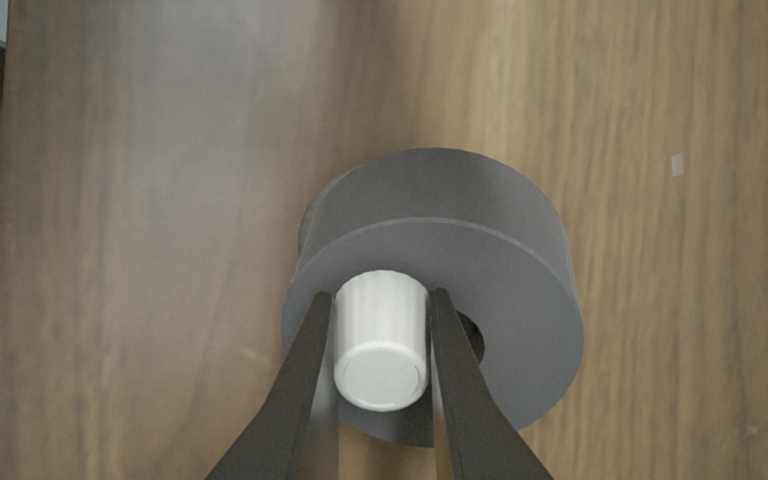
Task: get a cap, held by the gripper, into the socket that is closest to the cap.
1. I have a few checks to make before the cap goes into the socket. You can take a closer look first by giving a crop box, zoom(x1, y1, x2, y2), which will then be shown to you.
zoom(130, 110, 500, 480)
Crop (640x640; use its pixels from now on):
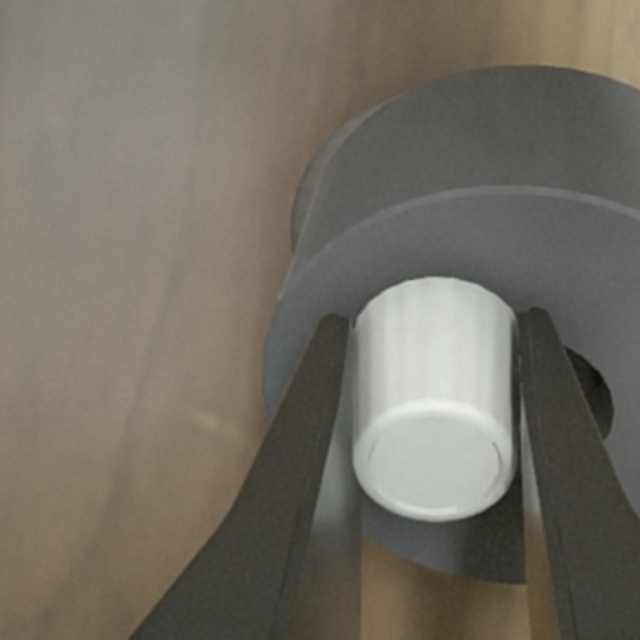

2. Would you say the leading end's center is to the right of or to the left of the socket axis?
Left

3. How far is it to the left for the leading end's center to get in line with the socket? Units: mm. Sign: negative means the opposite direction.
-9

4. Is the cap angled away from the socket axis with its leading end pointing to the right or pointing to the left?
Left

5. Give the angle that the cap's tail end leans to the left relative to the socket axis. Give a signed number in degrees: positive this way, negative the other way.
-5.0

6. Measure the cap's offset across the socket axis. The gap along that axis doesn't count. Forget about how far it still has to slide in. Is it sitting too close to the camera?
Yes
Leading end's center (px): [437, 343]
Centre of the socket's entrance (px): [517, 409]
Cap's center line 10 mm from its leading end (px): [436, 412]
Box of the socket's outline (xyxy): [422, 334, 614, 479]
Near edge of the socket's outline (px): [528, 335]
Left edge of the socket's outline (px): [422, 397]
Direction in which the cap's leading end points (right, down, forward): [0.01, -0.56, 0.83]
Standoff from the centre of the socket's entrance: 2 mm
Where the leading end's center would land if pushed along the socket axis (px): [439, 331]
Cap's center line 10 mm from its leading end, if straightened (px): [426, 411]
